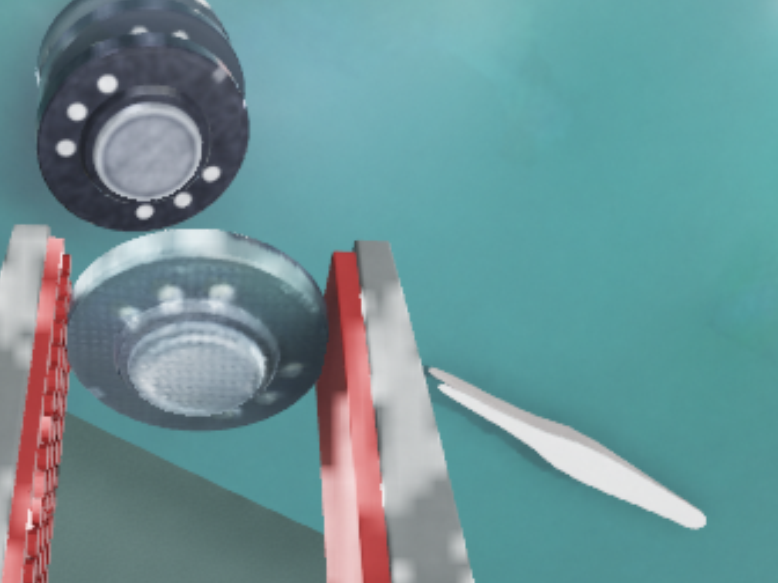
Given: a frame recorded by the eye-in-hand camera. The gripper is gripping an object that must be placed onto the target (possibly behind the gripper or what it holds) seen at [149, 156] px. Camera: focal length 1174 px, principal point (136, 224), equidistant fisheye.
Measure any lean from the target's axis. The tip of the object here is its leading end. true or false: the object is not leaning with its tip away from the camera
true
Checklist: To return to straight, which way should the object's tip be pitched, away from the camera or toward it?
The tip should be pitched 5.5° away from the camera.
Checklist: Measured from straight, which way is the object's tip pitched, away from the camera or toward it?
The tip is pitched 5.5° toward the camera.
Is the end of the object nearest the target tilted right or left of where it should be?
right
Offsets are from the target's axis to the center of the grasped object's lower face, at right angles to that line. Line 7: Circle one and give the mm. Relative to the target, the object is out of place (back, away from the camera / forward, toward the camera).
Back, away from the camera, 4.0 mm
